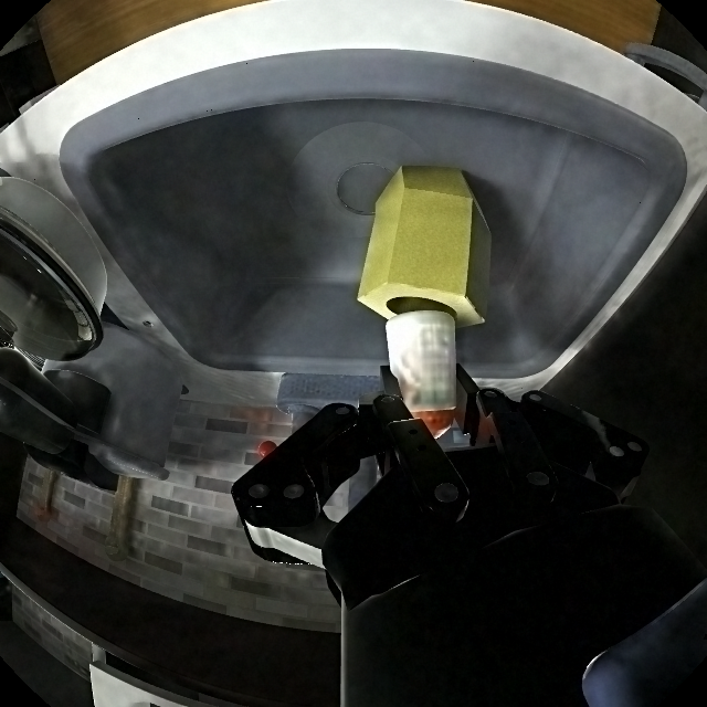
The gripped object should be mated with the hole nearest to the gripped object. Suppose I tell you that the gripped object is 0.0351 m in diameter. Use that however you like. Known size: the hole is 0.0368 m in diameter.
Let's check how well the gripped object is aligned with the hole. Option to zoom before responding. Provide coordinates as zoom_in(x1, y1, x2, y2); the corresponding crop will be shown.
zoom_in(340, 270, 560, 490)
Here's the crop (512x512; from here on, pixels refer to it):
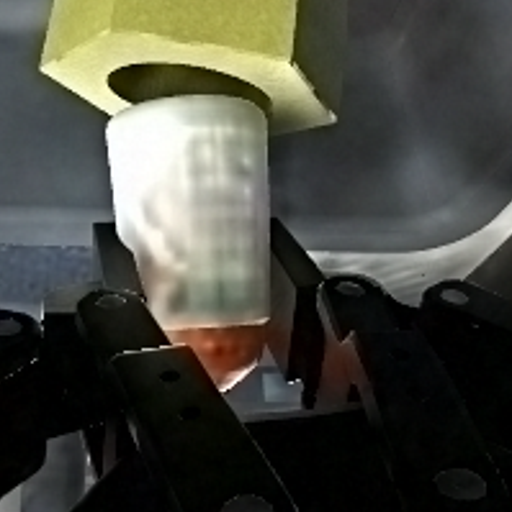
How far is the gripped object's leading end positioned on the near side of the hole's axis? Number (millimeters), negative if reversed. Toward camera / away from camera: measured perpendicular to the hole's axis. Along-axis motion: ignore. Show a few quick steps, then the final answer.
Leading end at x=185, y=115, hole at x=189, y=95
Gap along the axis ≈ 3.8 mm
Pushed straight in, it lands at x=187, y=98
Its miss has a component of 3.5 px to the far side
Scale that way ≈ 1.45 px/mm
Offset = 3.5 / 1.45 = 2.4 mm
=> -2.4
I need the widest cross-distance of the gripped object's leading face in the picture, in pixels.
155
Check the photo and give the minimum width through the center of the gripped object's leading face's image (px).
42
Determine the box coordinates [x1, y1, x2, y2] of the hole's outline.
[106, 62, 272, 123]
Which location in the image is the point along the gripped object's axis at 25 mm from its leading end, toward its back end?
x=193, y=228
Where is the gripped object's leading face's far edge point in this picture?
x=181, y=134
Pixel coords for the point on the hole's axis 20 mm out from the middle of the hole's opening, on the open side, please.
x=174, y=183
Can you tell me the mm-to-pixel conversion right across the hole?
4.6
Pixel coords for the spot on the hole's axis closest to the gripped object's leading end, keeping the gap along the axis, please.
x=186, y=112
